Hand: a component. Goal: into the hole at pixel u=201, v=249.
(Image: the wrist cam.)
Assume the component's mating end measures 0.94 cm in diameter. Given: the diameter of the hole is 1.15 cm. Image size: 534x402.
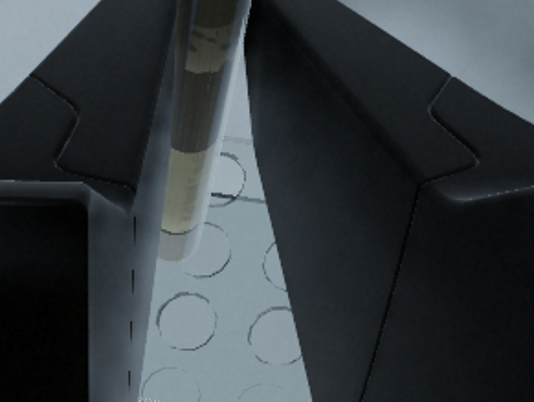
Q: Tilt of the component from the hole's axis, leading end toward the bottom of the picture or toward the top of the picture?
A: down
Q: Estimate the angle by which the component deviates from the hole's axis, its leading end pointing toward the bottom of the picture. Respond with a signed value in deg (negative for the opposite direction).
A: +8
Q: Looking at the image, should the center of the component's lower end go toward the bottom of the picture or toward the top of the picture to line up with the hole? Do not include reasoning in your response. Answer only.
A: up
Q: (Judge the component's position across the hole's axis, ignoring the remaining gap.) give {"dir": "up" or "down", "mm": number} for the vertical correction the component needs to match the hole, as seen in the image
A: {"dir": "up", "mm": 5.7}
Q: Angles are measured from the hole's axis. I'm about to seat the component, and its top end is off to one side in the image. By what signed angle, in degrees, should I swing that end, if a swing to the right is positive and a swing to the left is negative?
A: -12°
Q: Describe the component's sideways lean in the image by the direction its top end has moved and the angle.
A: Right, 12°
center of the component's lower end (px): (172, 239)
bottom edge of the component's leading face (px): (172, 264)
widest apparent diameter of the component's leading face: 56 px
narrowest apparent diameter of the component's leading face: 50 px
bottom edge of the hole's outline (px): (202, 276)
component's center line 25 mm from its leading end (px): (182, 176)
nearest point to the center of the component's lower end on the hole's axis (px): (180, 207)
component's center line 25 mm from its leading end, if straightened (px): (147, 199)
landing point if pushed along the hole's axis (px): (194, 276)
